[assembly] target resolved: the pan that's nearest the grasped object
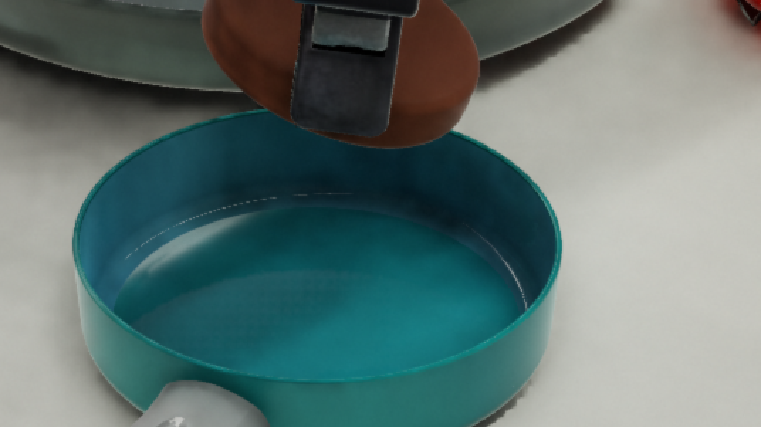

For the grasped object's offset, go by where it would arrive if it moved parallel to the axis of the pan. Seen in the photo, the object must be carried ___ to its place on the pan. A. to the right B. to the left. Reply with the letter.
B
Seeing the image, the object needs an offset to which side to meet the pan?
The left
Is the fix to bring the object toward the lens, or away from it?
Toward the lens, 24.4 mm.
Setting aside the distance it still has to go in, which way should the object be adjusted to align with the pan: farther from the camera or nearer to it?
Nearer
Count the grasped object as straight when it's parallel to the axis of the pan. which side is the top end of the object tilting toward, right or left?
right
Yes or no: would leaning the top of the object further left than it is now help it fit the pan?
yes
